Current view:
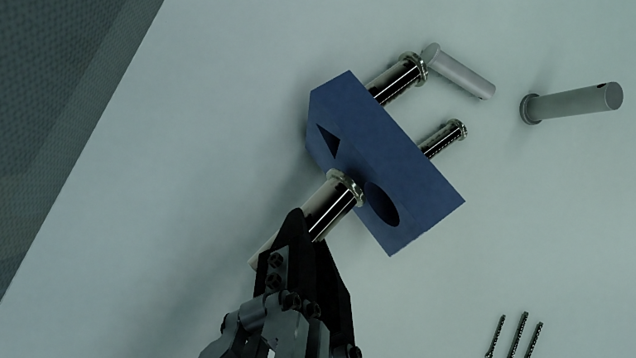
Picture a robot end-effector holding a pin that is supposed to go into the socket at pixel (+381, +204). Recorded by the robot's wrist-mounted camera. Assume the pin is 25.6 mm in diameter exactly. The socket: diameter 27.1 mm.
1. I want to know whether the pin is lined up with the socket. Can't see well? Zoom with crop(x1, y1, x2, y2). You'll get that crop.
crop(260, 100, 420, 260)
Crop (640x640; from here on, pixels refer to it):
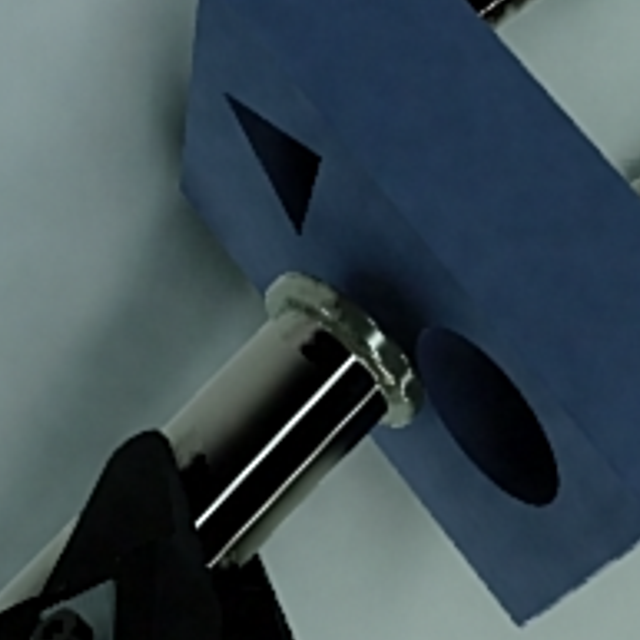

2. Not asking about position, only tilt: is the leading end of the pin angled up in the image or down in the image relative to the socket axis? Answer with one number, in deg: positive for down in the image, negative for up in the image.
-12

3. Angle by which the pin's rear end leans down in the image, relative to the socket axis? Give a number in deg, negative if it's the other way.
12

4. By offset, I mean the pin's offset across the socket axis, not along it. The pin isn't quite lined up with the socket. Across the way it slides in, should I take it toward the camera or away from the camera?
toward

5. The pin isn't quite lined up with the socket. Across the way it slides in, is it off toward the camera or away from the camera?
away
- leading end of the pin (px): [354, 339]
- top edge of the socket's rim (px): [423, 329]
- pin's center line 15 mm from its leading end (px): [278, 418]
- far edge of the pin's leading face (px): [333, 357]
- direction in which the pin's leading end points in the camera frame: [0.68, -0.68, 0.26]
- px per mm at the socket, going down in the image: 7.9
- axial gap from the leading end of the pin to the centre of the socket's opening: 5.6 mm
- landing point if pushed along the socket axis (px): [386, 317]
